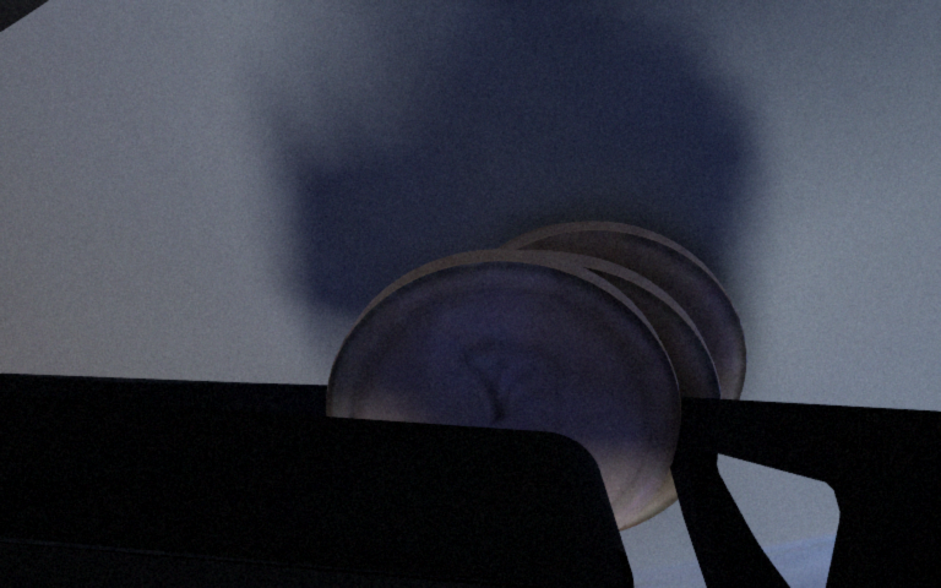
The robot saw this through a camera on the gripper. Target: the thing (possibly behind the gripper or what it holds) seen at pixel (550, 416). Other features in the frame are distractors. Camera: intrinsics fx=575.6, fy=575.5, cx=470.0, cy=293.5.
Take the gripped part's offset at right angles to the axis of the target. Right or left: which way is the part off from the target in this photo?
It's off to the left.
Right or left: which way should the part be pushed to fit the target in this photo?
It should be pushed to the right.
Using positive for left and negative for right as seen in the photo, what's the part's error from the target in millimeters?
+12.0 mm
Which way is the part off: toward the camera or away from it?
Toward the camera, 3.4 mm.
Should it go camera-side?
No.
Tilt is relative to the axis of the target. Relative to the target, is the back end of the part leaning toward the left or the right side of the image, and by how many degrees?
Toward the right side, 5 degrees
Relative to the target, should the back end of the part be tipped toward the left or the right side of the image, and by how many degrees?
Toward the left side, 5 degrees
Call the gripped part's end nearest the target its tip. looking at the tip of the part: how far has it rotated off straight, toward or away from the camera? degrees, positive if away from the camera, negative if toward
+2°
